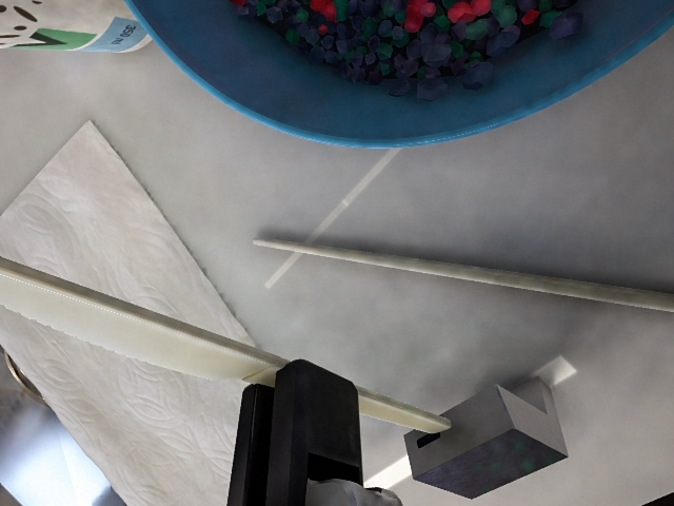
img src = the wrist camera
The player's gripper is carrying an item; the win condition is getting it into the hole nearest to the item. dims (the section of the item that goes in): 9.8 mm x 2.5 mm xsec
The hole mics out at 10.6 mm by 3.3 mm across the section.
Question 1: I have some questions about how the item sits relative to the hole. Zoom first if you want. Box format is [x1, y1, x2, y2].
[380, 370, 510, 500]
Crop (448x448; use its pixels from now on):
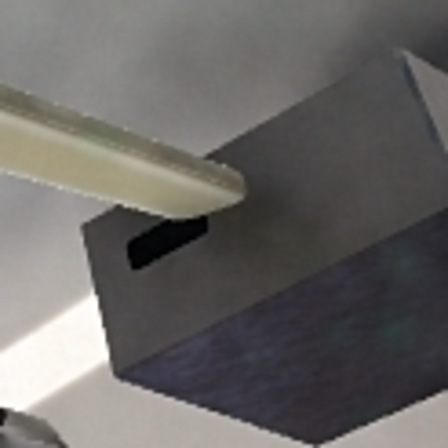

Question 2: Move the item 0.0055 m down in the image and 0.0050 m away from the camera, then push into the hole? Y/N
No. Swing the item's back end 4 degrees up in the image and 7 degrees away from the camera, pivoting on its leading end. Twist it 6 degrees counterclockwise, as seen from its back end. Then make that move, and push it straight in.
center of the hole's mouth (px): [166, 237]
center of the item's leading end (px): [216, 198]
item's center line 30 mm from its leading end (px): [40, 141]
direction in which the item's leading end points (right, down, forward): [0.68, 0.42, 0.60]

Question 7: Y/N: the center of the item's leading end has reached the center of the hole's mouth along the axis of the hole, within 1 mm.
yes
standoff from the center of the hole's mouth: 0.0007 m
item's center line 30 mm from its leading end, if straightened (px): [19, 108]
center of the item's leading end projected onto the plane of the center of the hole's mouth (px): [220, 200]
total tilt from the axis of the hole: 8 degrees
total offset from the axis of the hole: 0.0074 m
